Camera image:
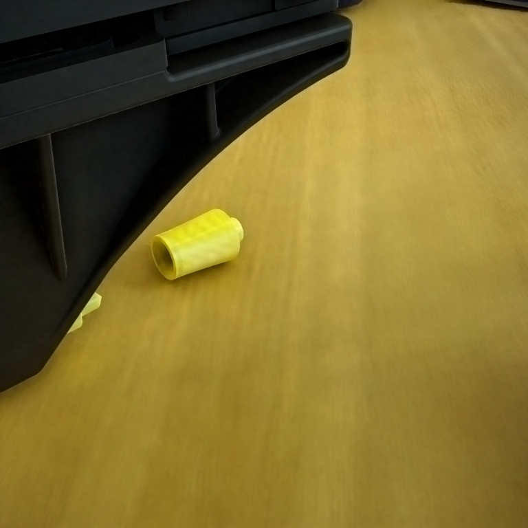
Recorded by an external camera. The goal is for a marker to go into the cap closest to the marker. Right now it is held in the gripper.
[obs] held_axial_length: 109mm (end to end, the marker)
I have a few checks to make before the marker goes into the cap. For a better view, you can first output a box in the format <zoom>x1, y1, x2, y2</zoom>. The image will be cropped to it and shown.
<zoom>40, 170, 230, 360</zoom>
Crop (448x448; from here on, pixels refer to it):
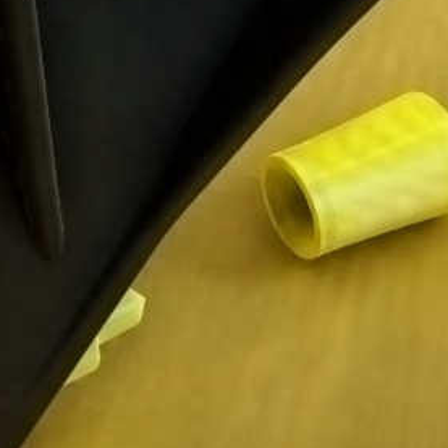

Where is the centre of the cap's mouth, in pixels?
[289, 208]

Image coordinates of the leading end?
[145, 298]

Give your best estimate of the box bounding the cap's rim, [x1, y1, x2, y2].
[265, 165, 314, 250]

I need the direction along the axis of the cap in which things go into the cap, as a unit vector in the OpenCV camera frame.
[0.77, -0.35, 0.54]

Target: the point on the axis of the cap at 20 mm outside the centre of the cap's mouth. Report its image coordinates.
[158, 260]

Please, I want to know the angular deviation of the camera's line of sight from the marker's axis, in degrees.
72

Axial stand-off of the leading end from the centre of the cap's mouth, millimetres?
25.7 mm

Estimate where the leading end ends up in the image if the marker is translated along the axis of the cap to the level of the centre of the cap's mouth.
[320, 225]

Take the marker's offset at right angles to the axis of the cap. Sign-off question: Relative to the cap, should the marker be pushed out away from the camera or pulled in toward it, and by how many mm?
Out away from the camera, 7.1 mm

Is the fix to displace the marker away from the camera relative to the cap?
Yes

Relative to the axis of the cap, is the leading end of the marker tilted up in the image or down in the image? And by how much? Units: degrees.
0 degrees
